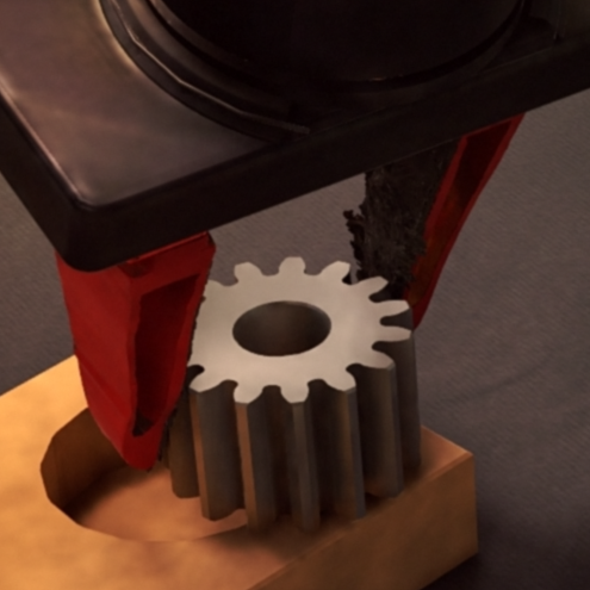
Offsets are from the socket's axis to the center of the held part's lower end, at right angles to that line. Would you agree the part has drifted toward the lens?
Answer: Yes
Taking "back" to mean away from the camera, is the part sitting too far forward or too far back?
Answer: too far forward
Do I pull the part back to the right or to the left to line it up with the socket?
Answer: left
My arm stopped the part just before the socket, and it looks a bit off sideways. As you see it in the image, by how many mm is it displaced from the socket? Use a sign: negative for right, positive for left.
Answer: -20 mm
